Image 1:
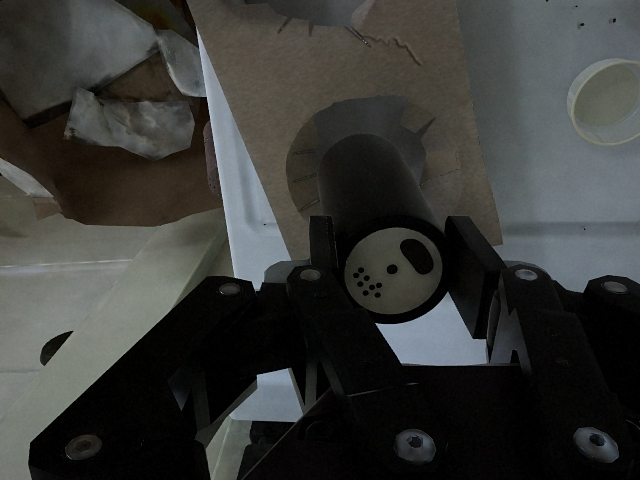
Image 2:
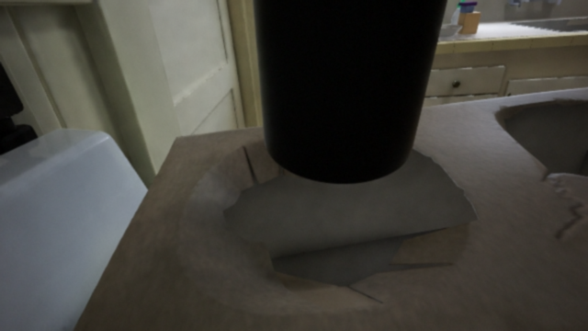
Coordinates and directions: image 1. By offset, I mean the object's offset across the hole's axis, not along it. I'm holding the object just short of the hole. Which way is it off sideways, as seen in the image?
Left.

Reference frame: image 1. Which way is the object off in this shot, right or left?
It's off to the left.

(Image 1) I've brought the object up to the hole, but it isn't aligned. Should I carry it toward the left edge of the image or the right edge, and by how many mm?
The right edge, 5.2 mm

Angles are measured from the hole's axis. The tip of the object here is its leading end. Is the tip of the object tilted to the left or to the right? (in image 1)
The tip is tilted to the left.

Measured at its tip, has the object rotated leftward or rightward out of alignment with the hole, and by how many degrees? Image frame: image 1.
Leftward, 8.0°

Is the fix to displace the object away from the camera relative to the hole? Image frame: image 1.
Yes

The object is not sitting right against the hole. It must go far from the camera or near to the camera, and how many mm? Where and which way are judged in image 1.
Far from the camera, by 5.2 mm.

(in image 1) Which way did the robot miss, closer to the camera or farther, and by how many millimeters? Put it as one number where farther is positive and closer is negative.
-5.2 mm

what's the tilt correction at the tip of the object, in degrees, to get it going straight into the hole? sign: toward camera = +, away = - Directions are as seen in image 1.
+4.7°

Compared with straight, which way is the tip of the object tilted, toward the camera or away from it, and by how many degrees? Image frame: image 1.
Away from the camera, 4.7°

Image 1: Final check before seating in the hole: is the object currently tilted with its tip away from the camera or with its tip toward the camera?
It is tilted with its tip 4.7° away from the camera.
